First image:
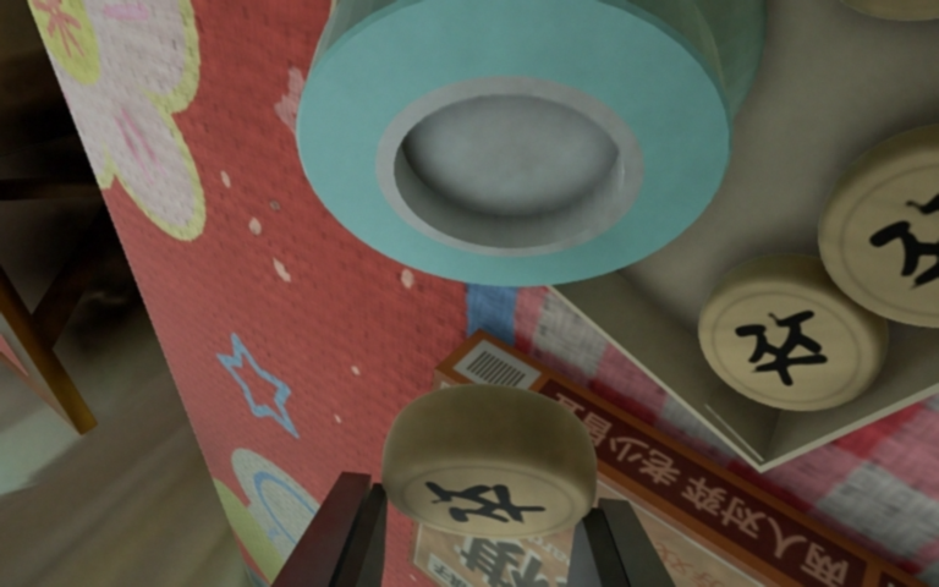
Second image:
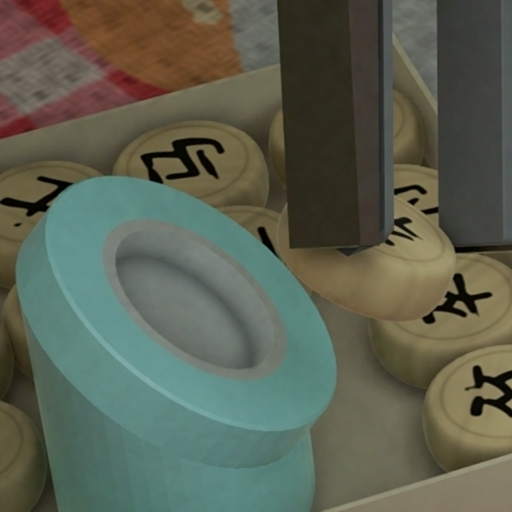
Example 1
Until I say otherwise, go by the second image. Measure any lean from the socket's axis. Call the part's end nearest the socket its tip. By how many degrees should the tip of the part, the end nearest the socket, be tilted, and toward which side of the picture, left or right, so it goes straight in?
11° to the left
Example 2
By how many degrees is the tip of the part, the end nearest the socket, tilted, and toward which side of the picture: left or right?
11° to the right
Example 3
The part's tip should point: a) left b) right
a
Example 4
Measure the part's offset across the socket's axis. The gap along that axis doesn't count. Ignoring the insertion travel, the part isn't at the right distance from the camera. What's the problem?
It's too close to the camera.
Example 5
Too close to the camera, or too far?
Too close.
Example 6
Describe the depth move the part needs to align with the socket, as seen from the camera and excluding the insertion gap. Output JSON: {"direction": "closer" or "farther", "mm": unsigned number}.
{"direction": "farther", "mm": 11}
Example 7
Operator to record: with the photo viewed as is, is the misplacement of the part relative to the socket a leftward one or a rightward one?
Rightward
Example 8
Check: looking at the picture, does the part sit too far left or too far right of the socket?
Too far right
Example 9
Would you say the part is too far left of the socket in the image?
No
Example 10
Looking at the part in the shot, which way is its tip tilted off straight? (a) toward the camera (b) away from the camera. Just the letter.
a
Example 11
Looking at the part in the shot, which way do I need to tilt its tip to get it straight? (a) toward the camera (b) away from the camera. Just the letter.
b
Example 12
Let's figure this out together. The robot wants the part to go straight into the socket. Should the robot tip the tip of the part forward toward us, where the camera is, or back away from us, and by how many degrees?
Back away from us, 6 degrees.
